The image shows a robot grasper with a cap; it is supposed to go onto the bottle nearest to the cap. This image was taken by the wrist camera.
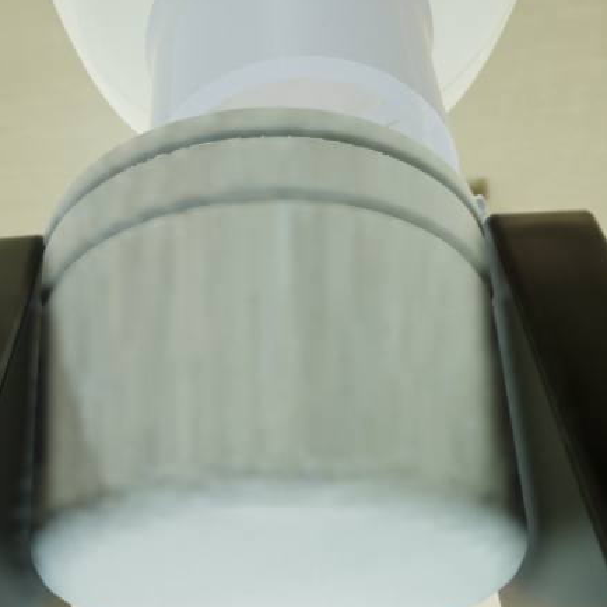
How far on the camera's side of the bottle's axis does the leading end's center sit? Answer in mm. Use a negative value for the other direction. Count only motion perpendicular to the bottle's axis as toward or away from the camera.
0

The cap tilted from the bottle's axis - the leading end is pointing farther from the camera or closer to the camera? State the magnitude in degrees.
12 degrees closer

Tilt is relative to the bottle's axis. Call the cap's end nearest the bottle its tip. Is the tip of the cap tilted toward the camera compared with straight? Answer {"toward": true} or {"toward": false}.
{"toward": true}

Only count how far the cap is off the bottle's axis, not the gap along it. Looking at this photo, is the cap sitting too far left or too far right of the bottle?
It's sitting too far left.

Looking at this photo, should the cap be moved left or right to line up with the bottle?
It should be moved right.

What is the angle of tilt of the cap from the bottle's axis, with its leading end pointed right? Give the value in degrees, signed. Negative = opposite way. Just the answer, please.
0
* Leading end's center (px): (262,260)
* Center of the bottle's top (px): (303,200)
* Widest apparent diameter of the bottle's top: 316 px
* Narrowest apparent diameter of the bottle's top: 254 px
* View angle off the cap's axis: 54 degrees
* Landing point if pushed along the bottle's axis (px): (261,197)
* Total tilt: 12 degrees
